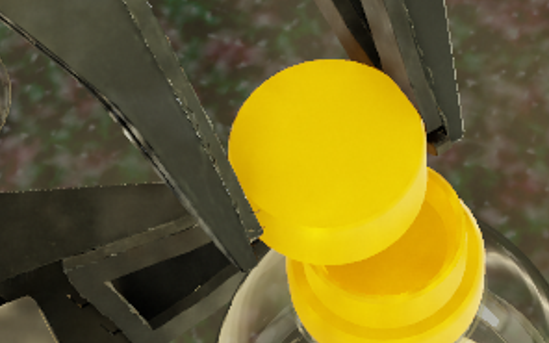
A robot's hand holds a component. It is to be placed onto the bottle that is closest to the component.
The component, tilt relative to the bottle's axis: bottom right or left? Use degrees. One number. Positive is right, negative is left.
0
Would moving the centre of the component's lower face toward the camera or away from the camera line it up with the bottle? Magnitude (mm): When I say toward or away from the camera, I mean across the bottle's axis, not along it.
Toward, 8.0 mm
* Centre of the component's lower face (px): [330, 179]
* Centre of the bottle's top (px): [382, 227]
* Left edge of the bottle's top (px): [299, 235]
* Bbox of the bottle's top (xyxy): [300, 153, 466, 304]
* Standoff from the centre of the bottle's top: 2.1 mm
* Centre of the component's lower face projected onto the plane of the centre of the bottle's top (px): [331, 184]
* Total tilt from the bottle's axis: 1 degree
